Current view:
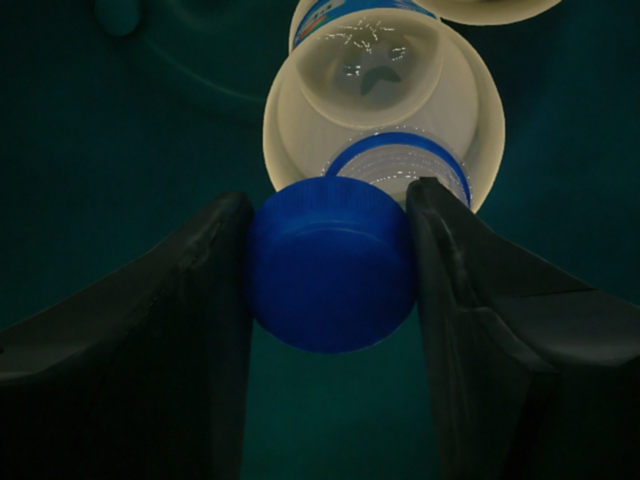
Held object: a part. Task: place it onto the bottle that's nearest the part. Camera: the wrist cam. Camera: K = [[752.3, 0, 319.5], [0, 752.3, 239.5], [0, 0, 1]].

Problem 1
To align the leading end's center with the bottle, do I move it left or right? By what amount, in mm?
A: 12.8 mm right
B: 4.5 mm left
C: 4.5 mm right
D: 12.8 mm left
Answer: A
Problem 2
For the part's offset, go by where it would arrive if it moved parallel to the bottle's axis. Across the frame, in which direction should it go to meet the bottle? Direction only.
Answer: right
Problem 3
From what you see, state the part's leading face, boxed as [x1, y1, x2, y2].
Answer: [246, 175, 414, 315]
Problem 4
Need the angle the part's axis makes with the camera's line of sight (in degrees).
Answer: 34
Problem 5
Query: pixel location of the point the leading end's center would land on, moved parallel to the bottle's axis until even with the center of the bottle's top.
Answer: (330,240)
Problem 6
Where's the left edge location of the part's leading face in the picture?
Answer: (246,256)
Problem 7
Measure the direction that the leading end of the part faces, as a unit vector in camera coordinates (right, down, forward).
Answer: [0.00, -0.55, 0.84]
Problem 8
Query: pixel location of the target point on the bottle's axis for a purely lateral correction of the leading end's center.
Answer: (401,243)
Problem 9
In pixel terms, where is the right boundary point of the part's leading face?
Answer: (414,242)
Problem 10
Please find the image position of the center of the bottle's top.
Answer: (399,234)
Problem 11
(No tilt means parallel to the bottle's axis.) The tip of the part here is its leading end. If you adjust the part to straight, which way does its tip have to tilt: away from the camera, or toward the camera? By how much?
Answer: Away from the camera, 9 degrees
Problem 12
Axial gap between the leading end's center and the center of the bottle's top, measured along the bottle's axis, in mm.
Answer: 4.0 mm
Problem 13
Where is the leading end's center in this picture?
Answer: (330,249)
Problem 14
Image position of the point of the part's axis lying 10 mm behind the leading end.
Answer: (331,282)
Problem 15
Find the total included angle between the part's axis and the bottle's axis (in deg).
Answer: 9
